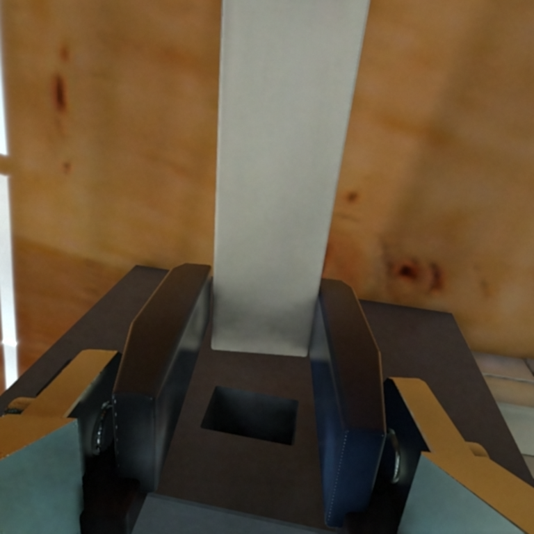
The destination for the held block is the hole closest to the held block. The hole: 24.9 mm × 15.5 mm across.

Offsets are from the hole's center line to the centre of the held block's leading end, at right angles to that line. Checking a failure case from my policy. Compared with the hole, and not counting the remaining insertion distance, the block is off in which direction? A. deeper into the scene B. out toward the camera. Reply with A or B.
A
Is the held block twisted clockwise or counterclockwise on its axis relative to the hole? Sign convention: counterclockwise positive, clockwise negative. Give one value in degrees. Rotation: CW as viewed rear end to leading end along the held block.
+8
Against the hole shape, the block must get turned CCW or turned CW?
CW
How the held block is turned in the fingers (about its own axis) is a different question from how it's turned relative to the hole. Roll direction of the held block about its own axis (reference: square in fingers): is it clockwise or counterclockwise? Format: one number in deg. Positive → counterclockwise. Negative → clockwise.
0
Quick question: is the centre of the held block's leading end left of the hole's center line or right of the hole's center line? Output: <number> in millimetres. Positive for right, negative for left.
+0.2
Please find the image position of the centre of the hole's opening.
[251, 413]
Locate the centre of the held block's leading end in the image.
[259, 336]
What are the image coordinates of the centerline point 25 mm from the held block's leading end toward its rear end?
[268, 251]
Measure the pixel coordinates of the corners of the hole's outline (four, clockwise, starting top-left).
[215, 385], [299, 400], [294, 446], [199, 428]
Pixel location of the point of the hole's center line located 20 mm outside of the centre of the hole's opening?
[257, 357]
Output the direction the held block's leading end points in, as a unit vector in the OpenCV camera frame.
[-0.09, 0.88, 0.46]
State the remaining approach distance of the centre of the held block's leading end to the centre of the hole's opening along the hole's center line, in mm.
21.4 mm
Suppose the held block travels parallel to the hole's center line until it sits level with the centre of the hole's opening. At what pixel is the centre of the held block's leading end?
[254, 394]
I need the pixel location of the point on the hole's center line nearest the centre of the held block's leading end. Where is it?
[257, 353]
